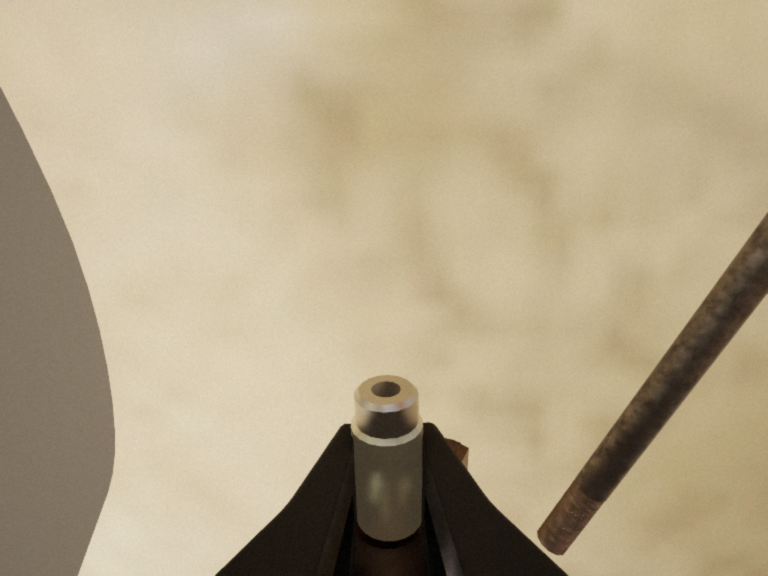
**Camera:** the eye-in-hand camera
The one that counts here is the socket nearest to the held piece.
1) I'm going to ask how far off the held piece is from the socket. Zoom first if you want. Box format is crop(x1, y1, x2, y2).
crop(250, 326, 500, 576)
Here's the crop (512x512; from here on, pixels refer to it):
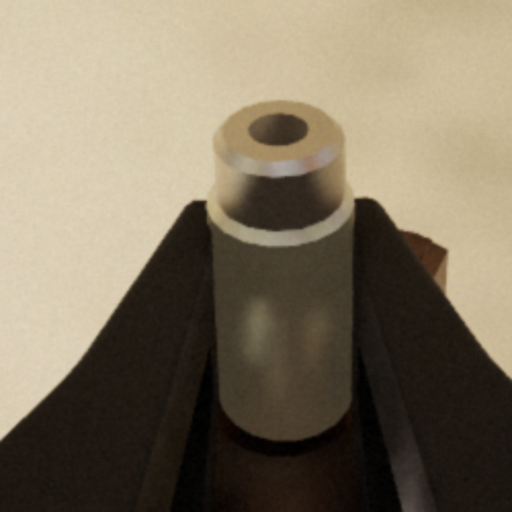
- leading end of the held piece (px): [286, 397]
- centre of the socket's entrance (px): [282, 391]
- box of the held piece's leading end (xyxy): [223, 350, 349, 451]
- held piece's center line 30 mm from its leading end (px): [279, 164]
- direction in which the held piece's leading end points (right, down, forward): [0.03, 0.94, 0.34]
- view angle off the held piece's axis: 44°
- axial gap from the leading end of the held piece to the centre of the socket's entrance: 1 mm
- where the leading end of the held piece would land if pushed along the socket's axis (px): [286, 406]

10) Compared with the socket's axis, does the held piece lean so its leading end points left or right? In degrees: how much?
right, 1°

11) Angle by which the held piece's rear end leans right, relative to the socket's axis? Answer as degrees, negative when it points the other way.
-1

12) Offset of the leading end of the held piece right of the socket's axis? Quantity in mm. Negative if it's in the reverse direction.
0

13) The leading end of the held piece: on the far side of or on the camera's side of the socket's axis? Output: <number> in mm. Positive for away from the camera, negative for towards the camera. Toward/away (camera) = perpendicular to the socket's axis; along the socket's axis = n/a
-2

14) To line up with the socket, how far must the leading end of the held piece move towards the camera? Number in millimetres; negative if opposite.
-2

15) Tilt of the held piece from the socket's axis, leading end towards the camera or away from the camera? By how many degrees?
0°
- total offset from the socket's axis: 2 mm
